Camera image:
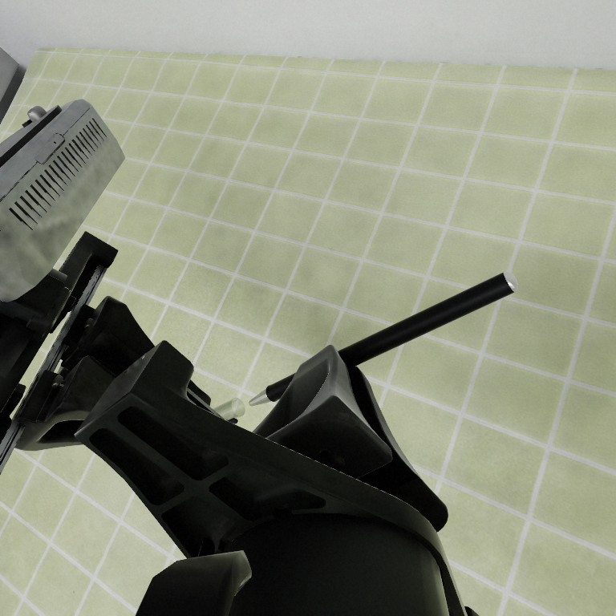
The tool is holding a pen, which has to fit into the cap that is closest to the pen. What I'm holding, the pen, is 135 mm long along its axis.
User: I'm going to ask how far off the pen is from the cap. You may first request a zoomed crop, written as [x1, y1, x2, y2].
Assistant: [210, 350, 310, 450]
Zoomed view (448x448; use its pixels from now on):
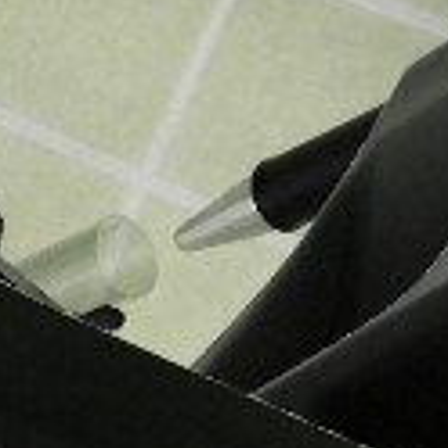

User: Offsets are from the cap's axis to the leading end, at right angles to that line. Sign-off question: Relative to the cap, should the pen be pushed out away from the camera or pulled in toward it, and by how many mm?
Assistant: In toward the camera, 8.0 mm

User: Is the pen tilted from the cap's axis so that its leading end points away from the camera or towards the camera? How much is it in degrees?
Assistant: 5° away

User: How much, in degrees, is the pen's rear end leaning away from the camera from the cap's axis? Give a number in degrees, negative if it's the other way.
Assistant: -5
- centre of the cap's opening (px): (126, 256)
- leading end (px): (183, 240)
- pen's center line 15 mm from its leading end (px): (275, 197)
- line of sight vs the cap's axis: 49°
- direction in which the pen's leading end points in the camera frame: [-0.74, 0.43, 0.52]
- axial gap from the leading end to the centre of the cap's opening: 1.5 mm
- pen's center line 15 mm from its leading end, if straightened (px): (282, 194)
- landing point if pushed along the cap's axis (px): (173, 244)
